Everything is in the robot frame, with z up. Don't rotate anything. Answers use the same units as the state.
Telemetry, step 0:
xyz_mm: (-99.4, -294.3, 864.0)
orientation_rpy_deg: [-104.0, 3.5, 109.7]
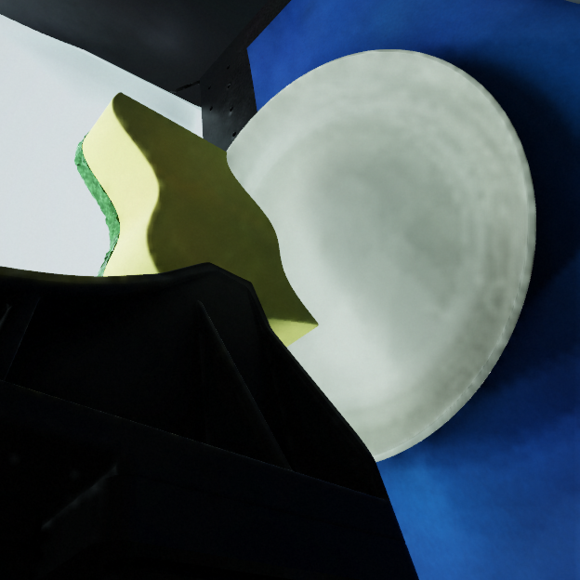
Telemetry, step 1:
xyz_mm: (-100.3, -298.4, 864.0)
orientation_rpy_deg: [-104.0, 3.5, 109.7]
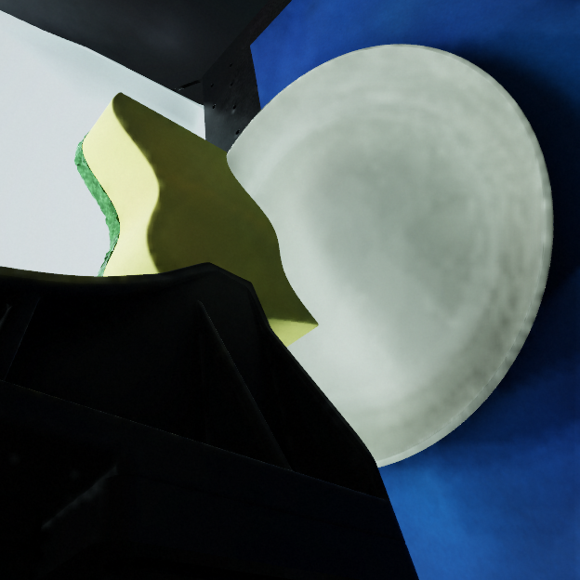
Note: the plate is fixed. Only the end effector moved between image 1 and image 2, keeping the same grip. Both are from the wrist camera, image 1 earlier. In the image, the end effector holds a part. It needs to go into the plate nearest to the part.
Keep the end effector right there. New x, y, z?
(-100.3, -298.4, 864.0)
